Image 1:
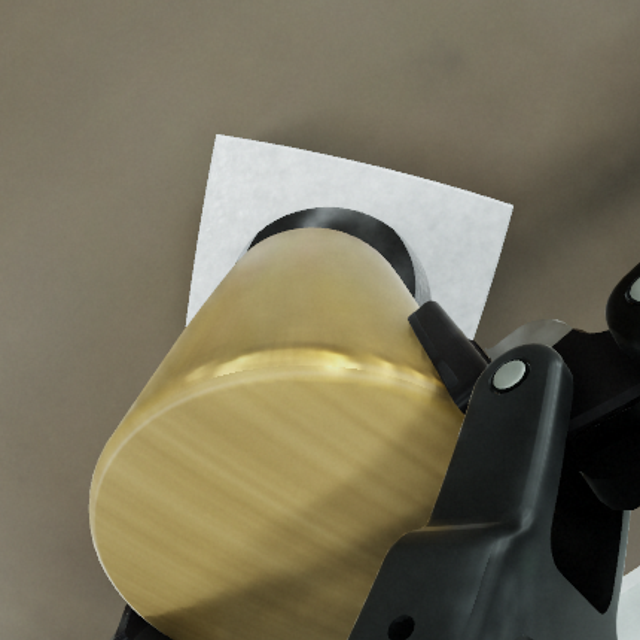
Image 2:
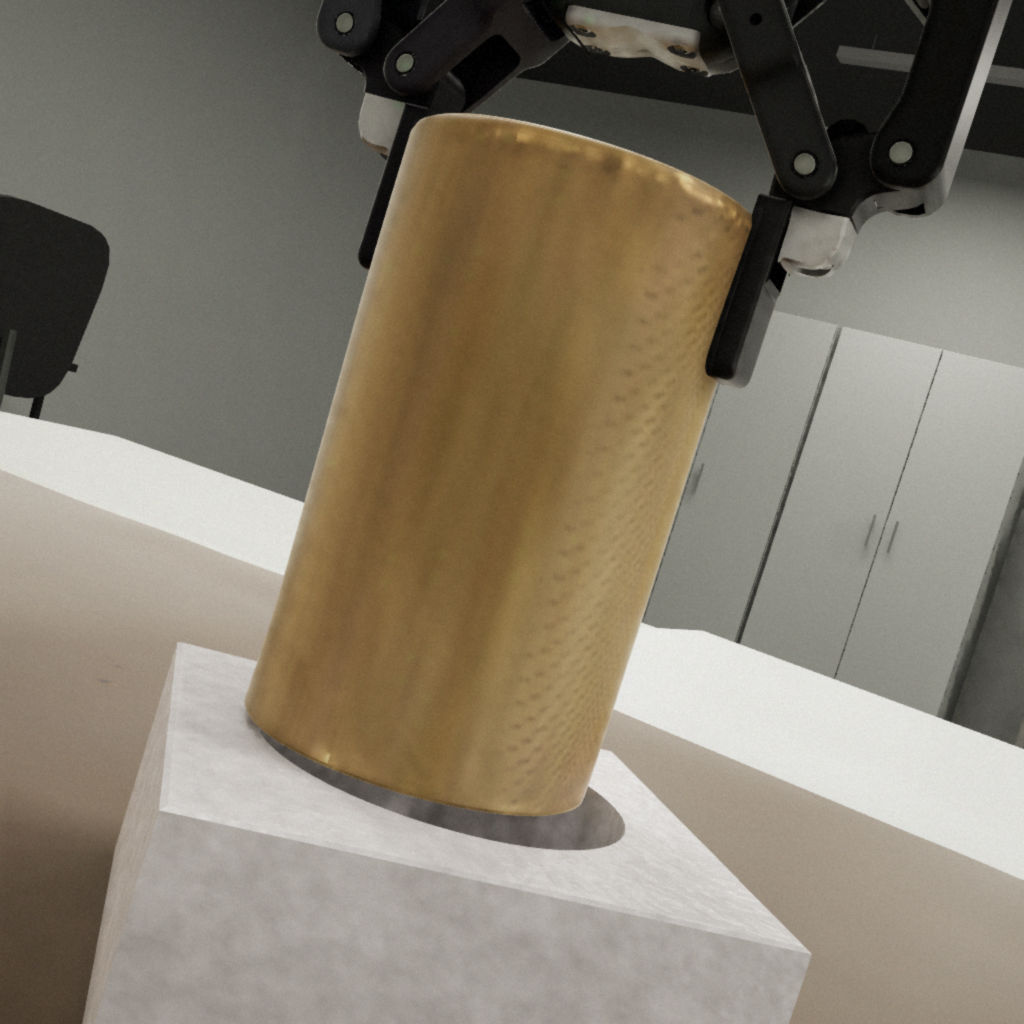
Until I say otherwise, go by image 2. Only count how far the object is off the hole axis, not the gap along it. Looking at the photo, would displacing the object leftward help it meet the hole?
No
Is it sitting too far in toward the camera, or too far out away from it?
Too far out away from it
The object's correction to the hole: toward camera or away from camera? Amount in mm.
Toward camera, 3.6 mm.
